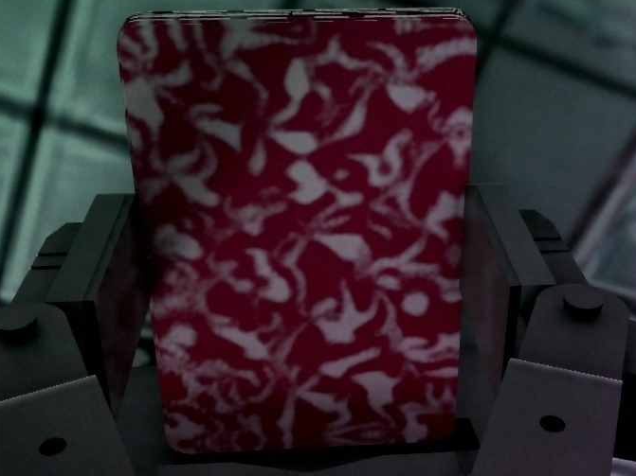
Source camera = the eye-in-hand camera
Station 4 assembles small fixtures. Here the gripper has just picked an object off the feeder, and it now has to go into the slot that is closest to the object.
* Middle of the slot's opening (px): (327, 442)
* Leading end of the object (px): (311, 440)
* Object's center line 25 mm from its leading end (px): (308, 340)
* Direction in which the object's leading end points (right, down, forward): [0.00, 0.90, 0.44]
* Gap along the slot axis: 0.9 mm
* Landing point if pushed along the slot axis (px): (311, 443)
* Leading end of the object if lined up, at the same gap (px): (327, 439)
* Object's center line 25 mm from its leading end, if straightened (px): (308, 346)
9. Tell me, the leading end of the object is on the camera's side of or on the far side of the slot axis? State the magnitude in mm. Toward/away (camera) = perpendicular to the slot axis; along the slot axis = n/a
0.2 mm to the camera's side
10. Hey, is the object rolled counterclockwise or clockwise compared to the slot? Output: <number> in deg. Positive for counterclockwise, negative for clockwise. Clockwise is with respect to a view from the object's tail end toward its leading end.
-1
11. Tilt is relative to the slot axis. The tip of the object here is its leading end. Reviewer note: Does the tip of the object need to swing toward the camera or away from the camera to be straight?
The tip needs to swing 4° away from the camera.
